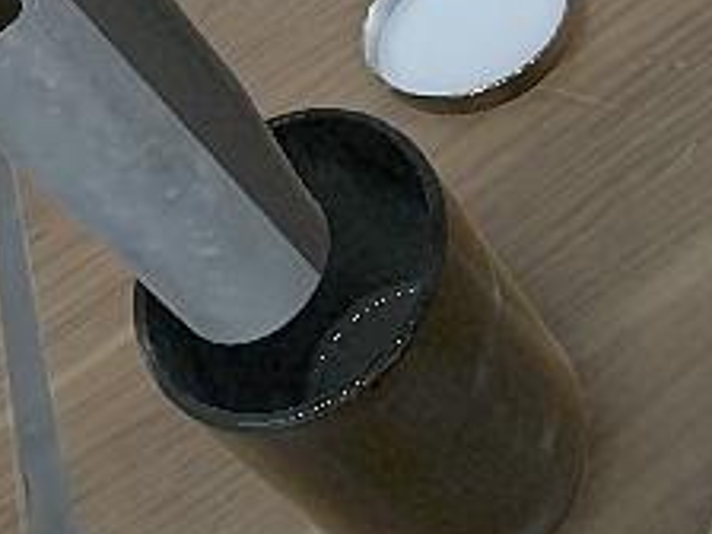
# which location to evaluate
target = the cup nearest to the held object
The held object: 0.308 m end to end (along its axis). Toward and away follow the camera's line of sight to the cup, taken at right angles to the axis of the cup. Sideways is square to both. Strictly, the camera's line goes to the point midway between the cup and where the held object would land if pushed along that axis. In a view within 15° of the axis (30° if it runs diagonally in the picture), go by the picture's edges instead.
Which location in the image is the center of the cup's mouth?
[275, 248]

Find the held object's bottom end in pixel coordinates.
[251, 260]

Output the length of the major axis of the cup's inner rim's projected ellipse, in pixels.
330 px

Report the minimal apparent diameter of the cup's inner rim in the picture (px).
254 px

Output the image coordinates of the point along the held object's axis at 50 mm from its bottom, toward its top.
[147, 149]

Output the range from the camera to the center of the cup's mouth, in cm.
27.4 cm

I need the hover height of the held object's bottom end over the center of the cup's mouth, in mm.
3 mm

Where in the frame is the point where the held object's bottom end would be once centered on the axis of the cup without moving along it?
[270, 242]

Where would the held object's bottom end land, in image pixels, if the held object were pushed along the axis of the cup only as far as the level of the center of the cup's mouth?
[256, 266]

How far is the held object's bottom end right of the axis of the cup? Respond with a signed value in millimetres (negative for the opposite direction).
-7

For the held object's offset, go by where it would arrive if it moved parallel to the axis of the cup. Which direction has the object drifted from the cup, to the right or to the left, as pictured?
It has drifted to the left.
